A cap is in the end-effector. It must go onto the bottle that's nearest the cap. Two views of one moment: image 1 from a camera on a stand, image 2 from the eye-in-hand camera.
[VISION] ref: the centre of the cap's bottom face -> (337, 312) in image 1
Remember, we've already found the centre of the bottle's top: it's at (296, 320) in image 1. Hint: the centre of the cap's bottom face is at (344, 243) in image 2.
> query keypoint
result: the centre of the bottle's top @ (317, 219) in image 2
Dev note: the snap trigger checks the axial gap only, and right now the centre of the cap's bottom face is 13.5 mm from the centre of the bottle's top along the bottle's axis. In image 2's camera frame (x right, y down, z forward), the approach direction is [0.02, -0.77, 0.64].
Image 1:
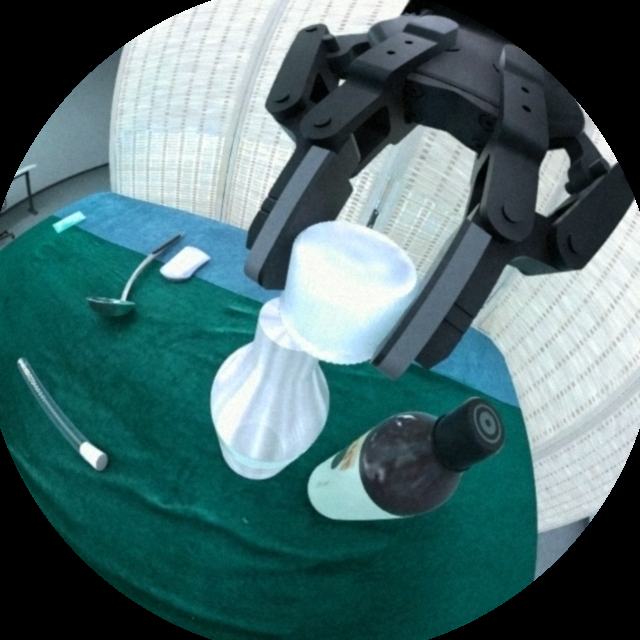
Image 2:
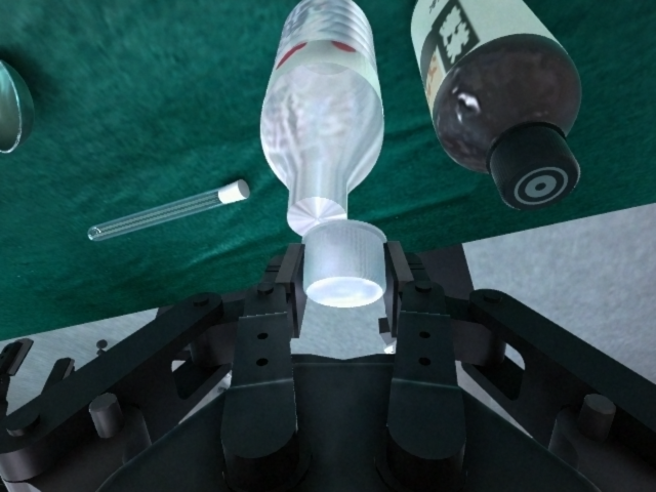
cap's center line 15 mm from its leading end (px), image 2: (344, 276)

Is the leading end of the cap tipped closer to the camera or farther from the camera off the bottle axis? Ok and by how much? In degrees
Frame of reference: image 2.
9.0° closer
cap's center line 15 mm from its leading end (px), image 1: (352, 274)
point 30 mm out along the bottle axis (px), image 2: (314, 276)
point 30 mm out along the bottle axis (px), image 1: (322, 245)
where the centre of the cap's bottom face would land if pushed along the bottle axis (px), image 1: (323, 340)
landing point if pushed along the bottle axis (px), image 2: (343, 219)
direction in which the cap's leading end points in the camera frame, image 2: [0.02, -0.86, 0.51]
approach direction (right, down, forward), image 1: [-0.30, 0.68, 0.67]
